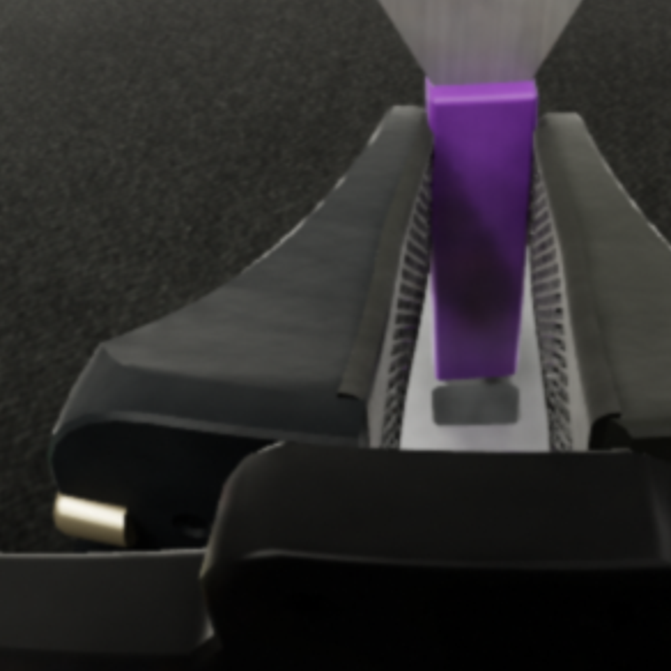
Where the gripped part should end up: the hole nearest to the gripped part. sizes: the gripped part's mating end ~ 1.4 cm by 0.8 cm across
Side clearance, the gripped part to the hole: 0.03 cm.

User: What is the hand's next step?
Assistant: Swing the gripped part's back end 4 degrees away from the viewer, pivoting on its bottom. Turn it 4 degrees clockwise, as seen from its back end. Shift the gripped part 7.6 mm toward the viewer. Then push it straight in.

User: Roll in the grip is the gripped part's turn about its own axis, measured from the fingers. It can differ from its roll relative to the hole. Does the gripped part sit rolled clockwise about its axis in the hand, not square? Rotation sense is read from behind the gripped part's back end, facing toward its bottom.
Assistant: no

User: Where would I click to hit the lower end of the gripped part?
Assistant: (474, 362)

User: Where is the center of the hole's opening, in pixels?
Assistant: (476, 404)

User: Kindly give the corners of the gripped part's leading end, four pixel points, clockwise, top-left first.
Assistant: (431, 347), (511, 341), (517, 378), (434, 384)

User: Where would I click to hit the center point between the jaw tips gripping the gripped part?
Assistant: (479, 152)

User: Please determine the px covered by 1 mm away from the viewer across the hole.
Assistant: 4.6

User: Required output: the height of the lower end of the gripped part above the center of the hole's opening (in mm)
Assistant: 2.1

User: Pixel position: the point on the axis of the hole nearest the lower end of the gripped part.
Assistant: (475, 397)

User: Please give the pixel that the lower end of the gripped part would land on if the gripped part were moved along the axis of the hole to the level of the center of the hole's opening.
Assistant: (474, 370)

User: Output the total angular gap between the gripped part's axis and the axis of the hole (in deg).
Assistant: 4
